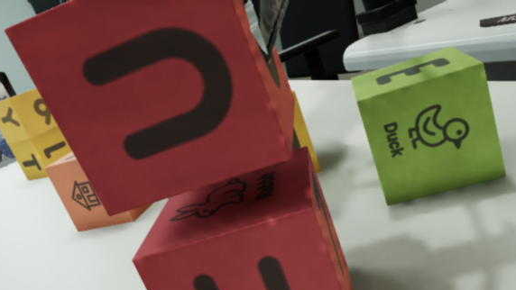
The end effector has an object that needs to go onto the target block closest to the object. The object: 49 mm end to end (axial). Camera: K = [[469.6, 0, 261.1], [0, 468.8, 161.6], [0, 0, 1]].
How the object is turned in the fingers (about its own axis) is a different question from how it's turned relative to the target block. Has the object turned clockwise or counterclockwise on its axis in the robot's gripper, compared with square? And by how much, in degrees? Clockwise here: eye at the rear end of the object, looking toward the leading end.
2° clockwise
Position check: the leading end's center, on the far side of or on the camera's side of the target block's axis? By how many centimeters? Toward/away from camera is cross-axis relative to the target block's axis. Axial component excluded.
0.03 cm to the camera's side
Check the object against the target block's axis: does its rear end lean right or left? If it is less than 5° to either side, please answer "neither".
neither
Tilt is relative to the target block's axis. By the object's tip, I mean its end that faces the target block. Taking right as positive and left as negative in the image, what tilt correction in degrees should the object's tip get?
-2°
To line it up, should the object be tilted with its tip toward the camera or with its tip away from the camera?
Tilt it 3° with its tip toward the camera.
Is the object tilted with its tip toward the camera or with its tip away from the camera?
It's tilted 3° with its tip away from the camera.
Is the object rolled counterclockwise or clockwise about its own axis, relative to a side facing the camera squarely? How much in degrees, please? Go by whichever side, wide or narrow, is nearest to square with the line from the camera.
18° clockwise
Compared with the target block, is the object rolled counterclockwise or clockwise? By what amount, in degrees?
2° clockwise
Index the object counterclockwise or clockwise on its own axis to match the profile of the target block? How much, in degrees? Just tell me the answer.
2° counterclockwise
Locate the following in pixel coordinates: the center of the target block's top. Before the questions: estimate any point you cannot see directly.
[230, 194]
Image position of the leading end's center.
[213, 151]
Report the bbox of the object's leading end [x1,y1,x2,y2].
[108, 100, 295, 217]
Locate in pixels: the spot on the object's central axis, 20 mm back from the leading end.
[185, 88]
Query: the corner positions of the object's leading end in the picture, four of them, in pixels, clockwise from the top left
[161, 146], [295, 100], [292, 159], [108, 217]
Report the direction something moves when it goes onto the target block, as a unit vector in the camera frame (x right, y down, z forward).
[0.33, 0.89, 0.30]
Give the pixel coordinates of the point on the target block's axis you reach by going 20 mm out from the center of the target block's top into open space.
[206, 134]
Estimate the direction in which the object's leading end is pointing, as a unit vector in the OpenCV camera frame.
[0.35, 0.87, 0.34]
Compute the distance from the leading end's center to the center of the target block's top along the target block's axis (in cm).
1.44
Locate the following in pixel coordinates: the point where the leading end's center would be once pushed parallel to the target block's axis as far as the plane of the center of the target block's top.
[231, 194]
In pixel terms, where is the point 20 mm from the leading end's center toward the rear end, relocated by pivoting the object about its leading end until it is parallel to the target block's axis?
[187, 86]
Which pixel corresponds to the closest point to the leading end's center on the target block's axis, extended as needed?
[213, 151]
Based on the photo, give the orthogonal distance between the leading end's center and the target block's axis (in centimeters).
0.03
